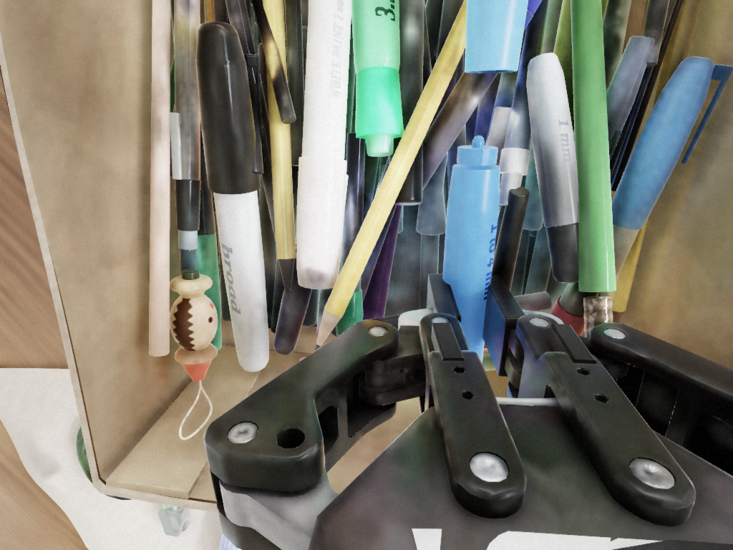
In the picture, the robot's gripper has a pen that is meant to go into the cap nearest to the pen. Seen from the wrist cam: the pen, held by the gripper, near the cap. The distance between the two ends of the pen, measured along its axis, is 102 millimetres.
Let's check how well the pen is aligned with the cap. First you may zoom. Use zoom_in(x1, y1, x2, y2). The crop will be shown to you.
zoom_in(370, 0, 680, 310)
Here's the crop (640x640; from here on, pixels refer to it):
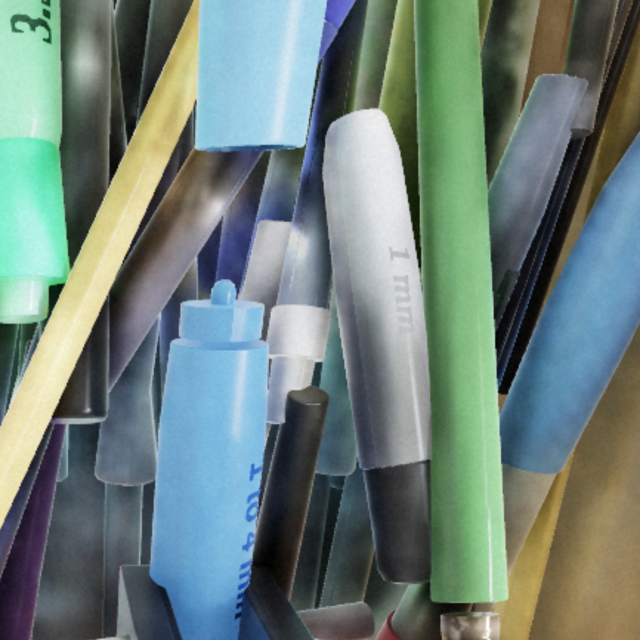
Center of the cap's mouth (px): (249, 148)
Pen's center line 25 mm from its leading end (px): (211, 434)
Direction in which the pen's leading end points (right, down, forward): [-0.01, -0.92, -0.38]
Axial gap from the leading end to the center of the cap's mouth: 18.7 mm
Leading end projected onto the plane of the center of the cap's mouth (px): (234, 148)
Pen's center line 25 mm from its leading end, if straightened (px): (212, 435)
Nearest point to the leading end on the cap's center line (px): (238, 279)
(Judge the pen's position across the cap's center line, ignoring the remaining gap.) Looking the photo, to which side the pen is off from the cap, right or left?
Left
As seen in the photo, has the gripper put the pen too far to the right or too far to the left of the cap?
It has put it too far to the left.
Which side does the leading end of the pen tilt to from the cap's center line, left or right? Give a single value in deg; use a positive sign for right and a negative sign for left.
0
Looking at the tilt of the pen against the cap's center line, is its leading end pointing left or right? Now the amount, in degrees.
0 degrees
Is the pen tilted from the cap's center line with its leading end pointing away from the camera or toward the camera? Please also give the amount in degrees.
1 degree toward
